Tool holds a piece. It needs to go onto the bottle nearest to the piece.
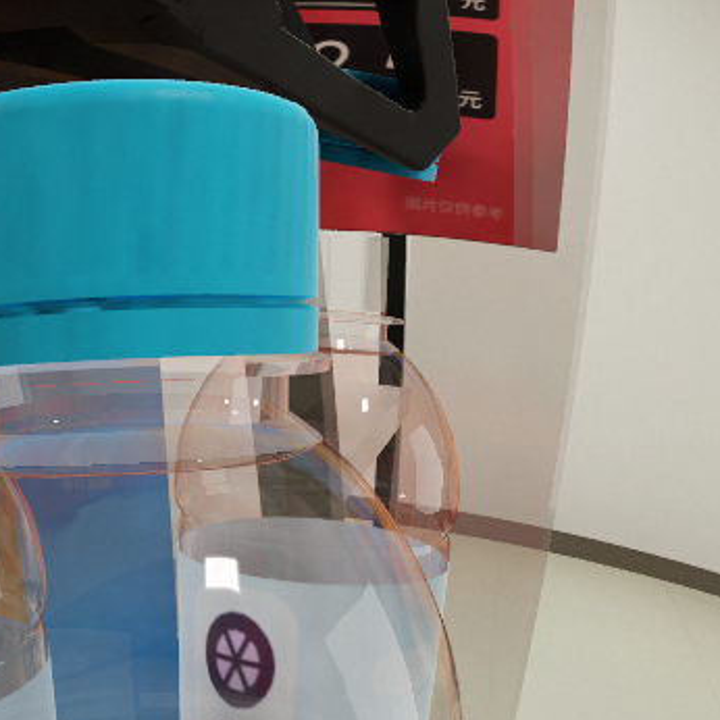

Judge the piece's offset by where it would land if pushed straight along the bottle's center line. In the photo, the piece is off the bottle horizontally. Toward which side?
The right side

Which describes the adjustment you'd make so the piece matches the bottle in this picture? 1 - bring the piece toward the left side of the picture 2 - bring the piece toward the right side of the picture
1

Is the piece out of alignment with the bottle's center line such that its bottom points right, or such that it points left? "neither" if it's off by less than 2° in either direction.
Left

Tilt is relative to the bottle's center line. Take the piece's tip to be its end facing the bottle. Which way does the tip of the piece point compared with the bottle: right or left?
Left

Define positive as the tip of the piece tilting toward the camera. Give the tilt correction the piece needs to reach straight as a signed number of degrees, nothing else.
10

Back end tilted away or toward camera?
toward

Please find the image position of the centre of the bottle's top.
(325, 232)

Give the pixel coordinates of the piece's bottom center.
(356, 163)

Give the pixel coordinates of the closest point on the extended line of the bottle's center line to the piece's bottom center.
(326, 161)

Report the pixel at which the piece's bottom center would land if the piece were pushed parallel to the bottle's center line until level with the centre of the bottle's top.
(354, 235)

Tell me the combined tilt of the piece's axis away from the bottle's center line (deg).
13
